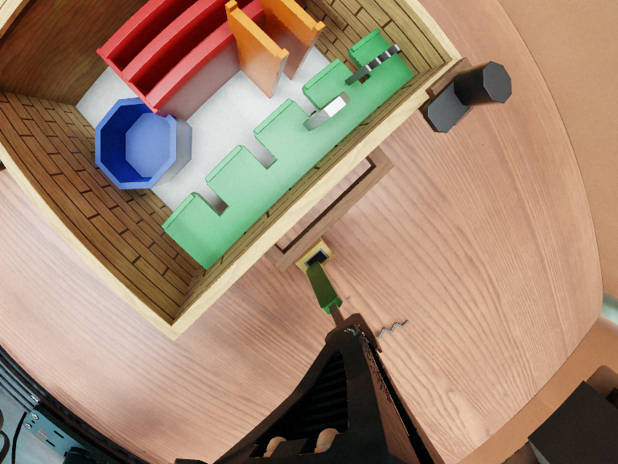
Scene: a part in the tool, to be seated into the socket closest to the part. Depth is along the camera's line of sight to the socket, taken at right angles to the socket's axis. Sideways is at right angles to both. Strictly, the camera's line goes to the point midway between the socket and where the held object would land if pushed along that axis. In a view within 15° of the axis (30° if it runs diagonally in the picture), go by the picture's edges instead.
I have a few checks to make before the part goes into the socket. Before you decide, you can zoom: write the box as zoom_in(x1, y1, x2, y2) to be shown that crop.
zoom_in(270, 210, 370, 310)
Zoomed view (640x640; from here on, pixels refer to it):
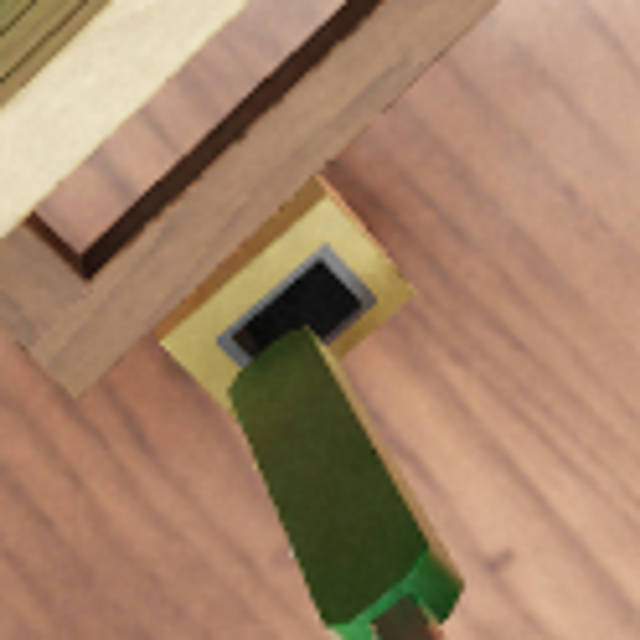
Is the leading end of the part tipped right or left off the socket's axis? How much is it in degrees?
right, 1°
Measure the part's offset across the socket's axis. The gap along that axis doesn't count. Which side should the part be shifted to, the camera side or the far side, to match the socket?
The camera side, 2 mm.
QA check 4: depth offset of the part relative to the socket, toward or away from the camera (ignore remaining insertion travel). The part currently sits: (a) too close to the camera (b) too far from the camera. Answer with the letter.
b
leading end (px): (278, 369)
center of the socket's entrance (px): (296, 320)
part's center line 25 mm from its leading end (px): (320, 454)
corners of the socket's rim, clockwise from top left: (230, 336), (320, 257), (363, 304), (273, 382)
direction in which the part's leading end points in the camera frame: [-0.16, -0.24, 0.96]
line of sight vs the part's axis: 23°
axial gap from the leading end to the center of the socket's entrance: 6 mm
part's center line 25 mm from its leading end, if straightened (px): (323, 454)
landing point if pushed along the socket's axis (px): (269, 351)
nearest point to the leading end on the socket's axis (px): (306, 337)
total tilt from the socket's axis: 1°
